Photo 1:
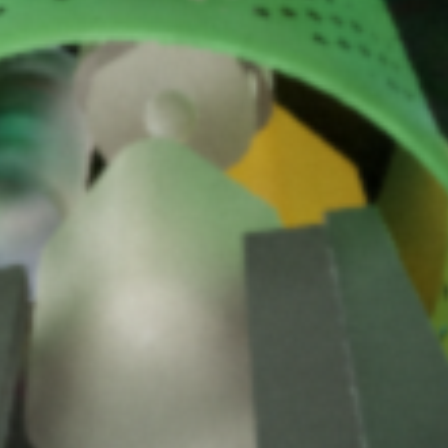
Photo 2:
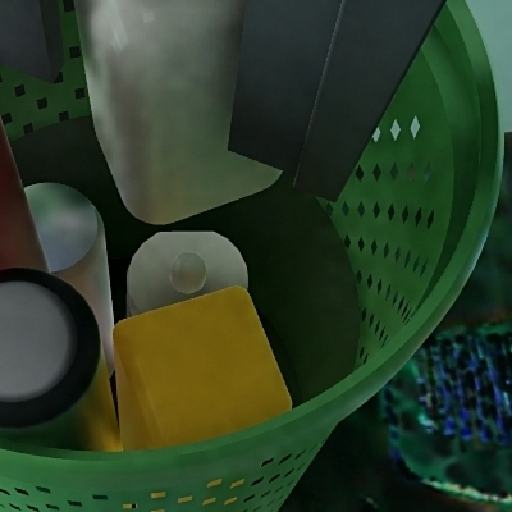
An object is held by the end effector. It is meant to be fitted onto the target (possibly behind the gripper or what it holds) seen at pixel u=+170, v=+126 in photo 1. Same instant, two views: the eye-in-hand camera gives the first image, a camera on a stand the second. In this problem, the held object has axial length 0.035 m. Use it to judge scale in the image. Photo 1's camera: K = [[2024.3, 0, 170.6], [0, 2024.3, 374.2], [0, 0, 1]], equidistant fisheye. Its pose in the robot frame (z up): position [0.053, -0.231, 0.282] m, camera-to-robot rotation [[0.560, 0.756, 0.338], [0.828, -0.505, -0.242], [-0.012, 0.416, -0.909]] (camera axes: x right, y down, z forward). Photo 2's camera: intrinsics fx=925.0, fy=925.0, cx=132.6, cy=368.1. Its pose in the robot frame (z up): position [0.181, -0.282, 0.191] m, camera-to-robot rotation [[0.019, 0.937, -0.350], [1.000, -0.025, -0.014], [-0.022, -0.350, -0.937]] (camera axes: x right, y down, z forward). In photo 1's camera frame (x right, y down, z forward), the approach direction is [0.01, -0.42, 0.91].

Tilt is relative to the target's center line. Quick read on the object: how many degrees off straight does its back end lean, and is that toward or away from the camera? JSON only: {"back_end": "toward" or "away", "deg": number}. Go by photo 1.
{"back_end": "away", "deg": 4}

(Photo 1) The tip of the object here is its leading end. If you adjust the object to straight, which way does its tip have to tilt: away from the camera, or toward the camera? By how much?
Away from the camera, 4 degrees

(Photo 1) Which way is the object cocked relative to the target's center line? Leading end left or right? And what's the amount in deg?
1° left

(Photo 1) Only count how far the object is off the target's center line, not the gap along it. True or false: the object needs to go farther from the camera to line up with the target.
False

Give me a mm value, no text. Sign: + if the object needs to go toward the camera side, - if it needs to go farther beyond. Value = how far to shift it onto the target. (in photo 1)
1.8
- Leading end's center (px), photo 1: (161, 251)
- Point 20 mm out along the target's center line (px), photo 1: (168, 182)
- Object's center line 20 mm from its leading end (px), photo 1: (160, 344)
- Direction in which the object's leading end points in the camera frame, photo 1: [0.00, -0.48, 0.88]
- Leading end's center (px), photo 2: (188, 140)
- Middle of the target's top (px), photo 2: (188, 262)
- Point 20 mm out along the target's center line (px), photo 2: (193, 199)
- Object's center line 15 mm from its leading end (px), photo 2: (188, 71)
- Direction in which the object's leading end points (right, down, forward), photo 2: [0.06, 0.28, 0.96]
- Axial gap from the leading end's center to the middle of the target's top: 36.5 mm
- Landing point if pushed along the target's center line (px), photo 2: (181, 269)
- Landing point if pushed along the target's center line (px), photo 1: (166, 140)
